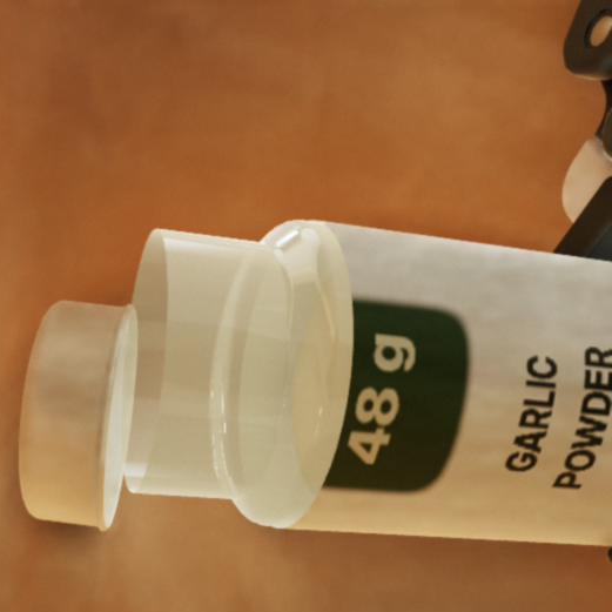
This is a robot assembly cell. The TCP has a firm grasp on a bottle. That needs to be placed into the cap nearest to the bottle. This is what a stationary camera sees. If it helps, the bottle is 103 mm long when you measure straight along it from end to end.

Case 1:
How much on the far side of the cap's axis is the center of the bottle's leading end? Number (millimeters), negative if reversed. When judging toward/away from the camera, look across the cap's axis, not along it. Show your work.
Leading end at (140, 363), cap at (120, 418)
Gap along the axis ≈ 4.8 mm
Pushed straight in, it lands at (106, 359)
Its miss has a component of 20.3 px closer to the camera
Scale that way ≈ 0.71 px/mm
Offset = 20.3 / 0.71 = 28.6 mm
Answer: -28.6
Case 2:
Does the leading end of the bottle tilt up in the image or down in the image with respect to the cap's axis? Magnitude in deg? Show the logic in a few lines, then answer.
Leading end at (140, 363)
50 mm back along its center line: (465, 394)
If it were straight, that would be at (505, 406)
The difference has a component of 11.5 px up in the image
At about 7.01 px/mm, that's 11.5 / 7.01 = 1.6 mm
Its tail end leans asin(1.6 / 50) = 2° that way, so its leading end points down in the image
Answer: 2 degrees down
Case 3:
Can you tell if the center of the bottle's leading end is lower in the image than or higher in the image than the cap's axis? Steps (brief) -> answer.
Leading end at (140, 363), cap at (120, 418)
Gap along the axis ≈ 4.8 mm
Pushed straight in, it lands at (106, 359)
Its miss has a component of 56.4 px up in the image
Scale that way ≈ 6.3 px/mm
Offset = 56.4 / 6.3 = 9.0 mm
Answer: Higher
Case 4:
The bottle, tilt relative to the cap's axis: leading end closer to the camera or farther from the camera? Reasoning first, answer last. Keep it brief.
If it were straight, the bottle would be seen about 85° from end-on
It's seen about 99° from end-on
Its tail end leans 99 - 85 = 14° farther from the camera, so its leading end points closer to the camera
Answer: Closer
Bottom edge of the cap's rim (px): (107, 526)
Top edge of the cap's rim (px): (133, 308)
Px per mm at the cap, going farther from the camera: 0.6
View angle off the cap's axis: 84 degrees
